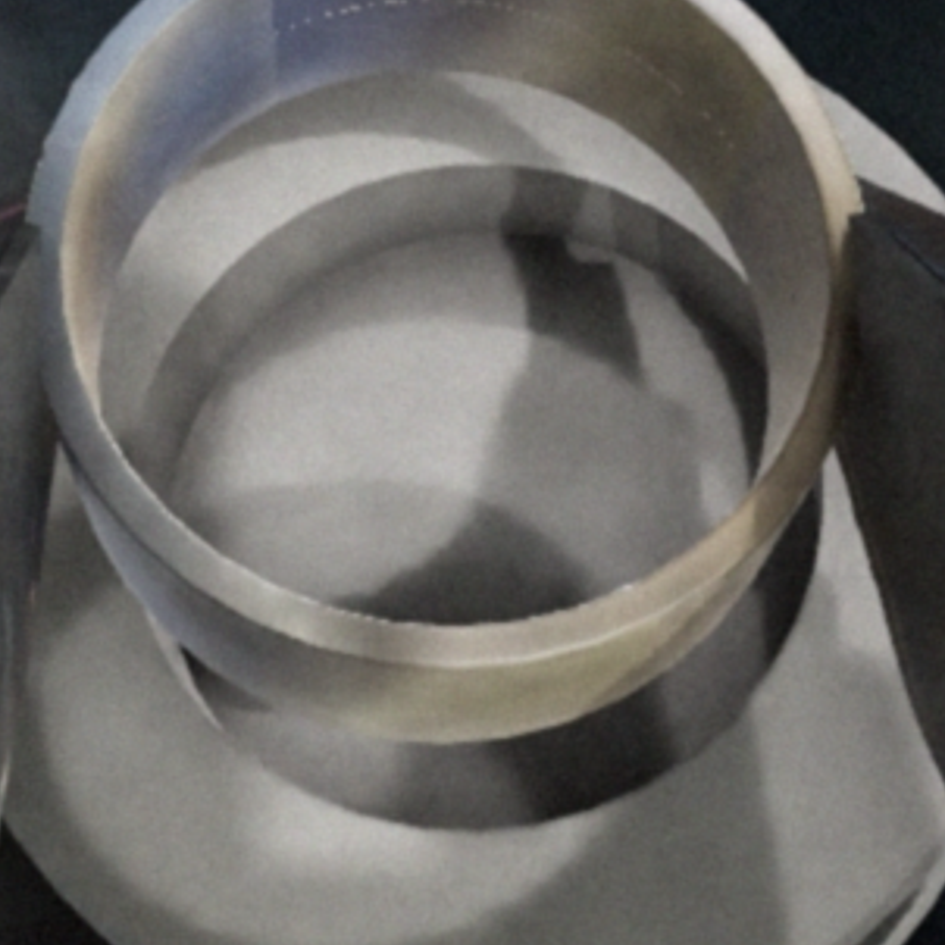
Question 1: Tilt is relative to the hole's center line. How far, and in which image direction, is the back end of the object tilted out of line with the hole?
7.8° to the right

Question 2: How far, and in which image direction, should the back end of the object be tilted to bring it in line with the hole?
7.8° to the left

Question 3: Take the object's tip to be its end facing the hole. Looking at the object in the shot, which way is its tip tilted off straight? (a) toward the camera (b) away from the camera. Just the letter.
b

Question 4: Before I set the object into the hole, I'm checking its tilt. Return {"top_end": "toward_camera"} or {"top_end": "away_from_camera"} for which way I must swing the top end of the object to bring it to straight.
{"top_end": "away_from_camera"}
